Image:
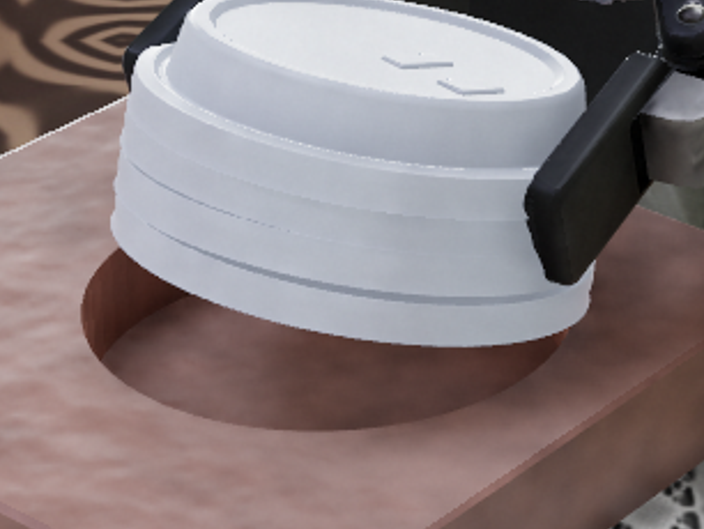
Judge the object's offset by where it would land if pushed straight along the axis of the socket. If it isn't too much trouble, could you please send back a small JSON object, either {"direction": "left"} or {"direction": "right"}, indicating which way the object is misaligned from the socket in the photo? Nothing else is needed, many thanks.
{"direction": "right"}

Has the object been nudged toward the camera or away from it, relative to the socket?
Toward it

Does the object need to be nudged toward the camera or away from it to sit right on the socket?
Away from it

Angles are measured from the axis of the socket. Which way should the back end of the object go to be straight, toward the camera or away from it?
Toward the camera, by 11.7°.

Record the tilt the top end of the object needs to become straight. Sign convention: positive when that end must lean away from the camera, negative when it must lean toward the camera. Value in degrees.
-11.7°

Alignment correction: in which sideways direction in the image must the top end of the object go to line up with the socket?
Left

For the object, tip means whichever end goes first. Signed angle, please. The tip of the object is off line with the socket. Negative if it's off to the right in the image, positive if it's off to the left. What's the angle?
11.0°
